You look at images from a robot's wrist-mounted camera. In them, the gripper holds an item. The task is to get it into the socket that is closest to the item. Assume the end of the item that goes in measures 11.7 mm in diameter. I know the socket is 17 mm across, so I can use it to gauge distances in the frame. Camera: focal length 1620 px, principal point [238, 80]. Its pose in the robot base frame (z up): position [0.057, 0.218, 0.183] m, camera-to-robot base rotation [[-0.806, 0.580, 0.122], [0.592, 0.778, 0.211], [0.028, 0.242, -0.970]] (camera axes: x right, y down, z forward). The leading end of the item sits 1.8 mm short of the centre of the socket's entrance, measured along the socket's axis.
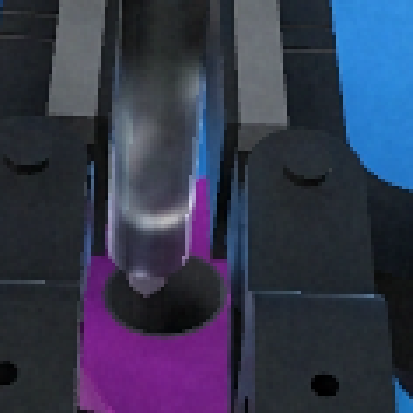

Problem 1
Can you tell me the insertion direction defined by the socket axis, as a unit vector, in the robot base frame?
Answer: [0.55, 0.74, -0.39]

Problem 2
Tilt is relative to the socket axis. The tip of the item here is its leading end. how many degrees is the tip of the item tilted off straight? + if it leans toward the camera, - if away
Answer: -5°
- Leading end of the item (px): [146, 294]
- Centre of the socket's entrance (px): [165, 292]
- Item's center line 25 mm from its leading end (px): [154, 174]
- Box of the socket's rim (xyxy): [108, 253, 222, 333]
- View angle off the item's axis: 41 degrees
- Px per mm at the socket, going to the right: 6.7
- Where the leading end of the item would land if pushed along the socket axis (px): [146, 302]
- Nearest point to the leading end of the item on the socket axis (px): [165, 283]
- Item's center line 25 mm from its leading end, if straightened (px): [142, 164]
